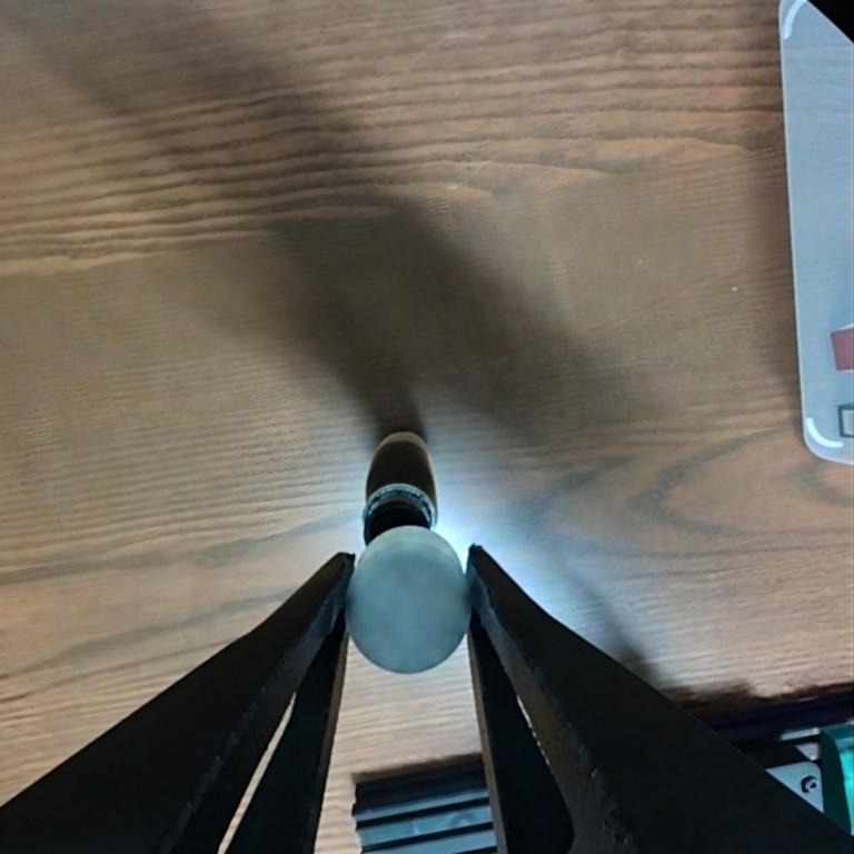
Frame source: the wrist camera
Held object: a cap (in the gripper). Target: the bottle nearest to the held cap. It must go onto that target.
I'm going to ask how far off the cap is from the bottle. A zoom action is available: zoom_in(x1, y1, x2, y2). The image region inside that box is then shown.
zoom_in(300, 520, 540, 760)
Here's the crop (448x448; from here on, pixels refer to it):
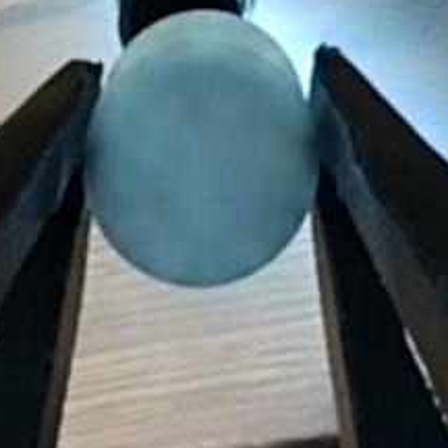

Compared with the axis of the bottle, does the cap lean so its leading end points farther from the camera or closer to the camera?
Farther
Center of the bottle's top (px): [180, 26]
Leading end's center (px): [203, 115]
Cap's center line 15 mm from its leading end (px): [202, 162]
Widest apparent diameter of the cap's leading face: 214 px
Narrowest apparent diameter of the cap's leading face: 204 px
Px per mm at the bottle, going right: 5.2
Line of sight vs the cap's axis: 20°
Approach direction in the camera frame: [-0.02, -0.10, 0.99]
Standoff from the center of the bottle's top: 29.6 mm
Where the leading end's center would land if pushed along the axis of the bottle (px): [207, 27]
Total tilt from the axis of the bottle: 11°
